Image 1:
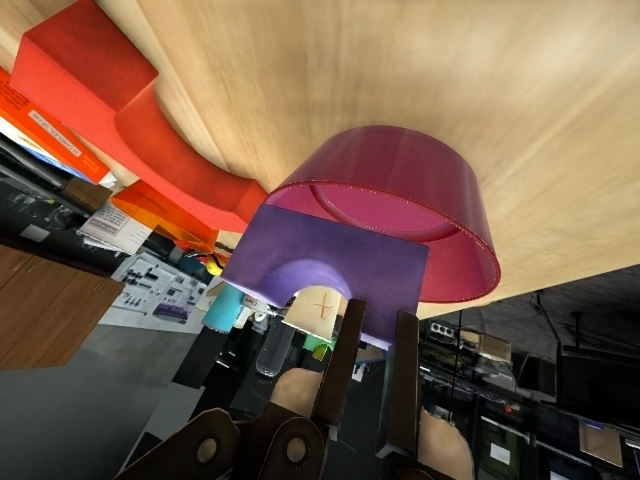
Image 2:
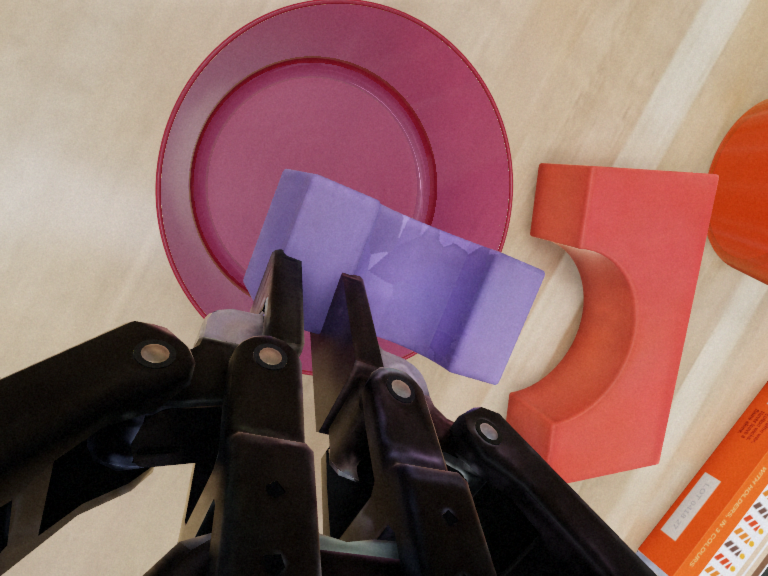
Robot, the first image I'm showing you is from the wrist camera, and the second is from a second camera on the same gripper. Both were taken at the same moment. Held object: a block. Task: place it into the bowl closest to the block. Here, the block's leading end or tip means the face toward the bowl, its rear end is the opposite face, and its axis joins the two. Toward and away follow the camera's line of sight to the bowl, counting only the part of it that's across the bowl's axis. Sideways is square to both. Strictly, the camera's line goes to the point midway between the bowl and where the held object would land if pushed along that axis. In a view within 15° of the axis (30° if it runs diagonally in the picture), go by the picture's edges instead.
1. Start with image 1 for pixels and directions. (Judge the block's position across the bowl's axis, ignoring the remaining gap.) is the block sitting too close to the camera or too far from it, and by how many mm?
too close to the camera, 14.8 mm

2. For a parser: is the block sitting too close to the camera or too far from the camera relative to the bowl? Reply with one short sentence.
It is too close to the camera.

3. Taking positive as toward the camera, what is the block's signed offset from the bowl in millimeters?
+14.8 mm

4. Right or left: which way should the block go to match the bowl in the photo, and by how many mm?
Right, 14.1 mm

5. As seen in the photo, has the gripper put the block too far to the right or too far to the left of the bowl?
It has put it too far to the left.
